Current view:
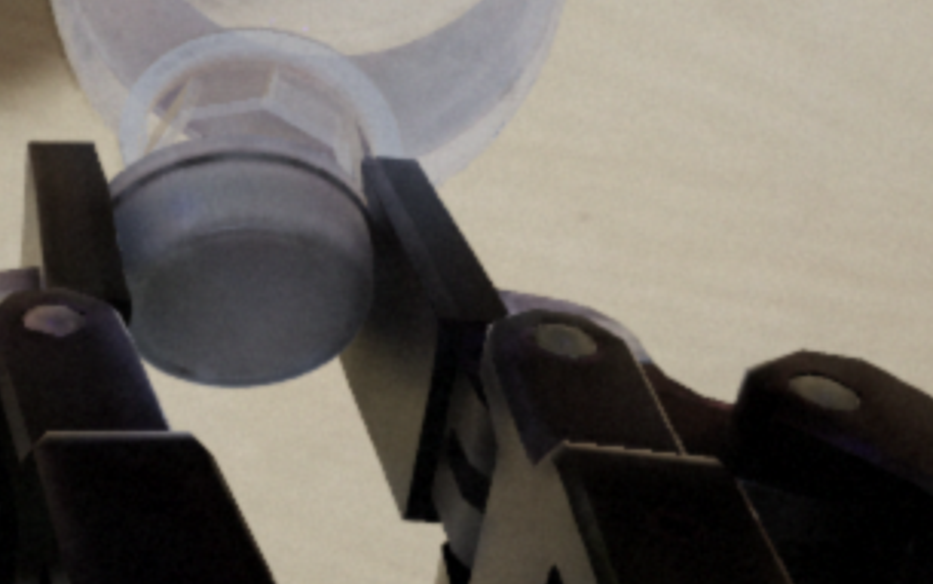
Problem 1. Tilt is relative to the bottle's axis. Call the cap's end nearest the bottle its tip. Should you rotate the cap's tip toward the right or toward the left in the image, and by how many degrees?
Toward the right, 15.5°
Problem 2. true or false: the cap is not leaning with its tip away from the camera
true
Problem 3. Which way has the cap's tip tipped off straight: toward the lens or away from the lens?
Toward the lens, by 5.1°.
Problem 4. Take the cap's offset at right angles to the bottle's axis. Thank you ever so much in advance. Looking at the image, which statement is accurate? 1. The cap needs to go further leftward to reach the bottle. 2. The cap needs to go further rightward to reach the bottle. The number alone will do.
2
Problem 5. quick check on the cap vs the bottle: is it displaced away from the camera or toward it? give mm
away from the camera, 3 mm
